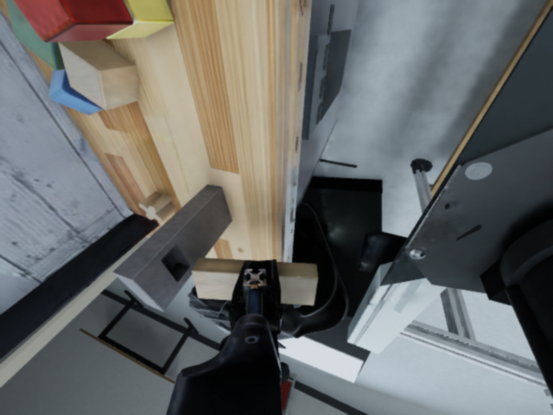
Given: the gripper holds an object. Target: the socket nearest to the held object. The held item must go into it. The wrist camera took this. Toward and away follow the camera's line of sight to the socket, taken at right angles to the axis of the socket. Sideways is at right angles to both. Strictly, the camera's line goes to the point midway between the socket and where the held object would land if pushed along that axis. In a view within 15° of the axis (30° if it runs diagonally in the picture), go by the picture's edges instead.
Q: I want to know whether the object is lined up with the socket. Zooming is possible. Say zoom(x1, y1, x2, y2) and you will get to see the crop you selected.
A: zoom(110, 170, 350, 410)
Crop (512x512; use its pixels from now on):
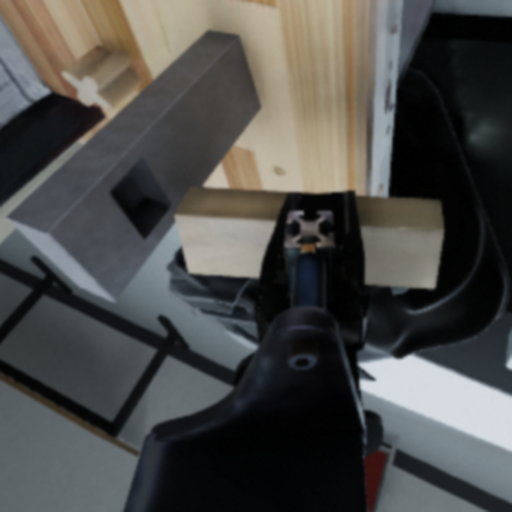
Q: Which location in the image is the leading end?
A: [188, 230]
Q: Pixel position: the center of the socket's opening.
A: [143, 199]
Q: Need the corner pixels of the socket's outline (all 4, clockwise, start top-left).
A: [142, 156], [172, 205], [144, 240], [108, 192]
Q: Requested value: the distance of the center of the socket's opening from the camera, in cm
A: 18.7 cm
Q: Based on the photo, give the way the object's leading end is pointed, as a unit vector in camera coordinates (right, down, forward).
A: [-1.00, -0.05, 0.07]
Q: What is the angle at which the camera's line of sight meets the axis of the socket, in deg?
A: 50°
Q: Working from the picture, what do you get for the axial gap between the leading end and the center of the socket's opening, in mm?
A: 21.3 mm
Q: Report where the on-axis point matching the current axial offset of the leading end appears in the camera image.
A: [189, 214]
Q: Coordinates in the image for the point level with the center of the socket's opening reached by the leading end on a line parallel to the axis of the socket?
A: [143, 214]
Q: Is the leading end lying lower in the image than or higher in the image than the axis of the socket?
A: Lower
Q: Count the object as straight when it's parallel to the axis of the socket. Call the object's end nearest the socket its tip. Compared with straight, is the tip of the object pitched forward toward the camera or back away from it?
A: The tip is pitched forward toward the camera.
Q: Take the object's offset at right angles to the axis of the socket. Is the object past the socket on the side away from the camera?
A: Yes
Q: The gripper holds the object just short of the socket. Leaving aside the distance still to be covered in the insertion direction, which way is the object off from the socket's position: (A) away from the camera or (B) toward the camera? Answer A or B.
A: A
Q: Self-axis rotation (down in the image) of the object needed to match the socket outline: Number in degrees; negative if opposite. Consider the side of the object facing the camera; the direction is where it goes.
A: +13
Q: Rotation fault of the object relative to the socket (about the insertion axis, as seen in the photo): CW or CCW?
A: CW
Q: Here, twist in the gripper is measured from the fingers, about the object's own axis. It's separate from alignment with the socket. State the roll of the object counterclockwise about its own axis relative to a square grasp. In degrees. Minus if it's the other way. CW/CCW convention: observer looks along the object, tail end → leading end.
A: -1
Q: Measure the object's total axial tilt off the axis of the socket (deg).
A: 17°
